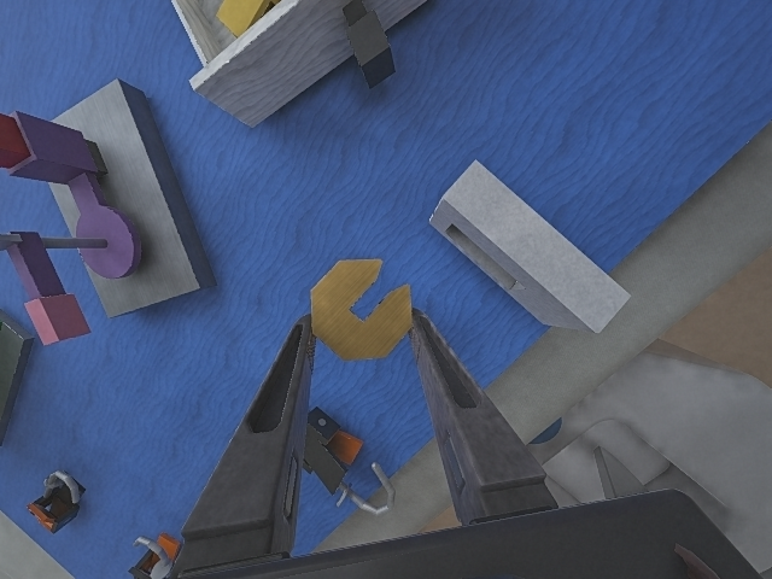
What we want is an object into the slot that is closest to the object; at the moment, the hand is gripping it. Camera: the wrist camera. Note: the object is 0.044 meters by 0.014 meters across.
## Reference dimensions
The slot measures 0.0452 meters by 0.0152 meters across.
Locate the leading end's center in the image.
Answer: (393, 274)

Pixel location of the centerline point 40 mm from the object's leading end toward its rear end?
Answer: (335, 338)

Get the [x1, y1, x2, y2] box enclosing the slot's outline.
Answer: [444, 223, 526, 290]

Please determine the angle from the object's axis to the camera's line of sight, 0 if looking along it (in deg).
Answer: 78 degrees

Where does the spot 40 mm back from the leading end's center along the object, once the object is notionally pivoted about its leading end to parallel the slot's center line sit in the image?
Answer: (337, 336)

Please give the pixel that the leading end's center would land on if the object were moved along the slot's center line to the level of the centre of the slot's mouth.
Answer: (441, 220)

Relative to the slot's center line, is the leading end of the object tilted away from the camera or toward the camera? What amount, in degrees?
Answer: Away, 6 degrees

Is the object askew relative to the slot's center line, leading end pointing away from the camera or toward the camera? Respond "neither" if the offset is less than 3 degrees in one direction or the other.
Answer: Away

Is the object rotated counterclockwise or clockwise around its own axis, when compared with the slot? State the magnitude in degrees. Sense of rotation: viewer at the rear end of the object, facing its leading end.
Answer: Clockwise, 3 degrees

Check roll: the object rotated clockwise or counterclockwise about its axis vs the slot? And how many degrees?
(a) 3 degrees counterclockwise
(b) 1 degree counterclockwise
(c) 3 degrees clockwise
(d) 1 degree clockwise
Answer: c
